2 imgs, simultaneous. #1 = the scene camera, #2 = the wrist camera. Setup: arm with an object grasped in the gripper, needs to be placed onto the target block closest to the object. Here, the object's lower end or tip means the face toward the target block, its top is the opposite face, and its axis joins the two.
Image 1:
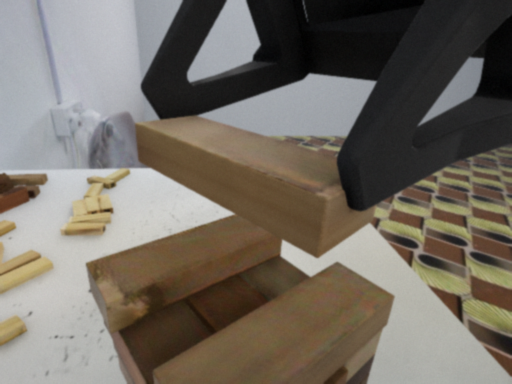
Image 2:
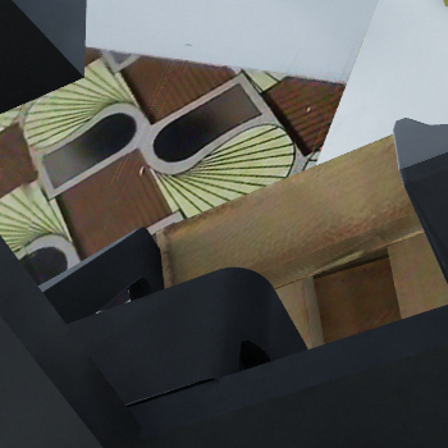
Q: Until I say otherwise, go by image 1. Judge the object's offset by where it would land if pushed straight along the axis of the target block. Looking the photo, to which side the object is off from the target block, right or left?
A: Left
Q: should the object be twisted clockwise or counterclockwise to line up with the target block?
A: clockwise
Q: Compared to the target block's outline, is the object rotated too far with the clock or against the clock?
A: against
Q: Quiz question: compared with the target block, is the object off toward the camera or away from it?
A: Toward it
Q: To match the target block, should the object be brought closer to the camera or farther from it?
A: Farther
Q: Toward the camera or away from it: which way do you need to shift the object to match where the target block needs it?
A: Away
